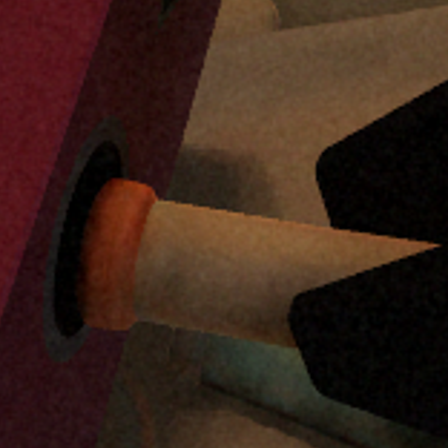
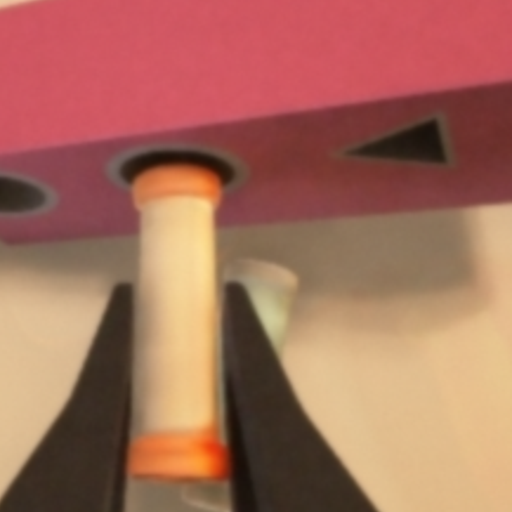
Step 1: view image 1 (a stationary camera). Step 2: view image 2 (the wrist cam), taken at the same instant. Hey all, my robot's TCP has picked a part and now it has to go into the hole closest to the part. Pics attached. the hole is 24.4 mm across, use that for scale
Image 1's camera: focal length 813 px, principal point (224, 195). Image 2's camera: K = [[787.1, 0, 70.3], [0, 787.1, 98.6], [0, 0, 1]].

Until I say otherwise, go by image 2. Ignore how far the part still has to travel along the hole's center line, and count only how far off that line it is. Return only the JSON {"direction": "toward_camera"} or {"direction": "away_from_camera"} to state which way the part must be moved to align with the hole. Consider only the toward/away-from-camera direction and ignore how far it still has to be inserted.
{"direction": "toward_camera"}

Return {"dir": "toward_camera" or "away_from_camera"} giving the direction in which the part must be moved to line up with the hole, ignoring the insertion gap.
{"dir": "toward_camera"}

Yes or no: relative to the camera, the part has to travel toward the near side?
Yes

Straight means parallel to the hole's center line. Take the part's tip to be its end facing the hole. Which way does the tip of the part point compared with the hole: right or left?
Left

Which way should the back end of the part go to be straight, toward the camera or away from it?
Away from the camera, by 2°.

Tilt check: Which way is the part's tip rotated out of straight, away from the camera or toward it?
The tip is rotated 2° away from the camera.
